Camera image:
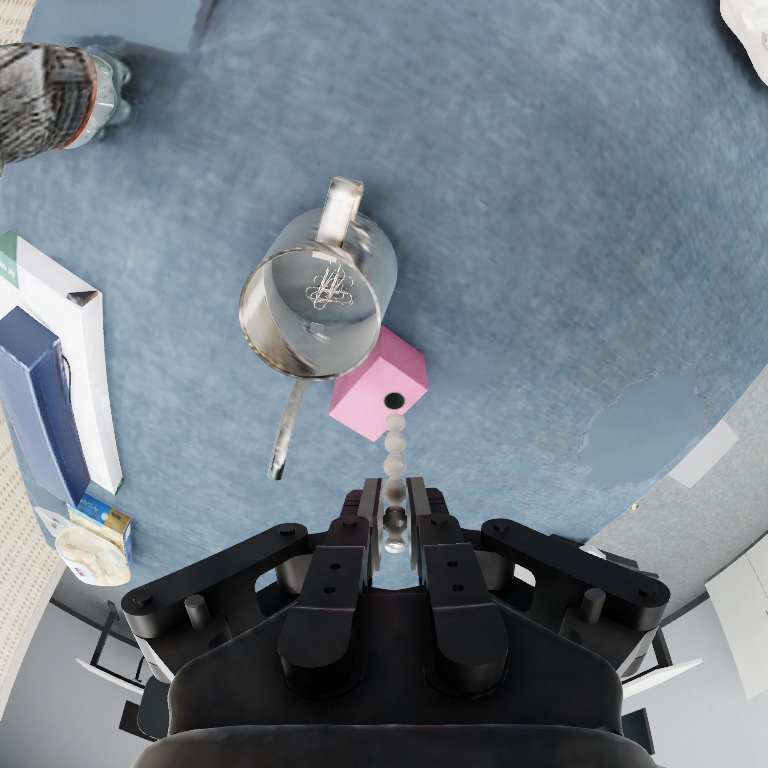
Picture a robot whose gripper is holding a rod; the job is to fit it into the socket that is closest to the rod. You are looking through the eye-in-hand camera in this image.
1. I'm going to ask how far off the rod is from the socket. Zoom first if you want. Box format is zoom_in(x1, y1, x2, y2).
zoom_in(330, 350, 460, 480)
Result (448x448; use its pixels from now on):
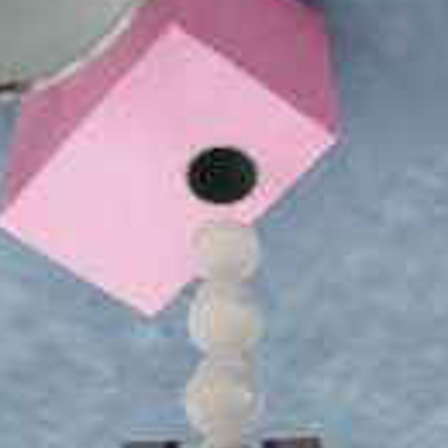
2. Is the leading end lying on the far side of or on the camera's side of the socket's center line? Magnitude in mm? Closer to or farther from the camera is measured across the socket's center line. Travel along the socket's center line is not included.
2.8 mm to the camera's side
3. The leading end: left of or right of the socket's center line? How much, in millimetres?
0.5 mm right
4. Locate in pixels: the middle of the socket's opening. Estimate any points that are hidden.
x=222, y=176
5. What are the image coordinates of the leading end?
x=224, y=241
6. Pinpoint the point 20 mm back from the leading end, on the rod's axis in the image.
x=224, y=330
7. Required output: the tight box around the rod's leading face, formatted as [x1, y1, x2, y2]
[189, 214, 259, 267]
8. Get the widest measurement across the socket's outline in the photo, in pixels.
70
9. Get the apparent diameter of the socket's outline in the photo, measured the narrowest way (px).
56
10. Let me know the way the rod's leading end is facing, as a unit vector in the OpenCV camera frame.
[0.02, -0.57, 0.82]
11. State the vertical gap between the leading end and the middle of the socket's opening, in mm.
21.3
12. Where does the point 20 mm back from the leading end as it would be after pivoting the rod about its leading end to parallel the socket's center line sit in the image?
x=223, y=328
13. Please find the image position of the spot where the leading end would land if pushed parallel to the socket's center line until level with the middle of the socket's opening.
x=225, y=162
